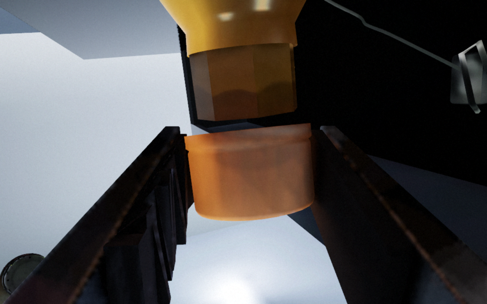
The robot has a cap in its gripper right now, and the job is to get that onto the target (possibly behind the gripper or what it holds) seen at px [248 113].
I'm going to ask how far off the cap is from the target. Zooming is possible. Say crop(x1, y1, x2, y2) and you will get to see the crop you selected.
crop(140, 20, 360, 240)
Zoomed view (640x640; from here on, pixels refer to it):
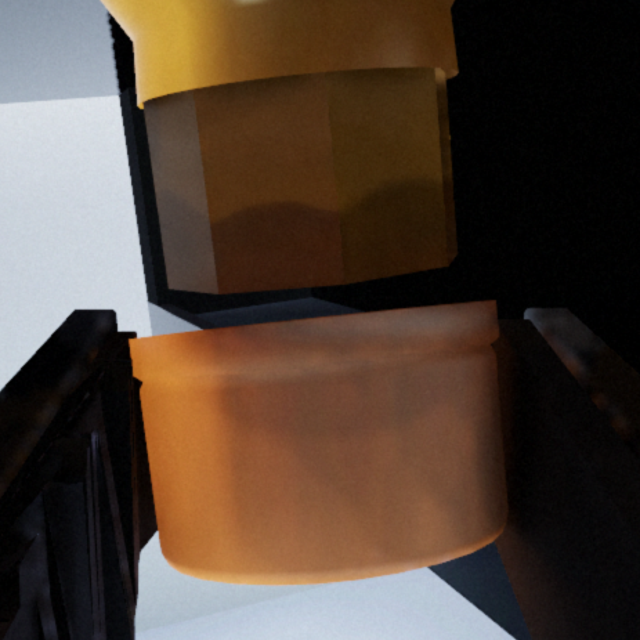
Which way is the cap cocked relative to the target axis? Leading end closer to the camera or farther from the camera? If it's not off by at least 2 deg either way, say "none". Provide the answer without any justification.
Farther
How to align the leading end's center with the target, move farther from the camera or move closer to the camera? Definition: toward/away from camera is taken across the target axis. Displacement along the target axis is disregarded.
Farther
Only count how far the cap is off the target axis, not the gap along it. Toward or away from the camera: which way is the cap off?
Toward the camera
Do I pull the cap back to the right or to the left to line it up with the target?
right
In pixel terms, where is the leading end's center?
[311, 320]
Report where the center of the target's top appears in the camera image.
[315, 272]
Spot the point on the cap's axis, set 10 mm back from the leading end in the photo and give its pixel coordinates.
[323, 436]
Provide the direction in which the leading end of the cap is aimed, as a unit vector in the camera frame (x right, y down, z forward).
[-0.11, -0.99, -0.06]
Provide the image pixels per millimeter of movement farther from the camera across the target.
1.2
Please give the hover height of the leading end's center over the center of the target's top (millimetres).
4
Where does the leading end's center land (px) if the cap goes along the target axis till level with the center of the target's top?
[307, 276]
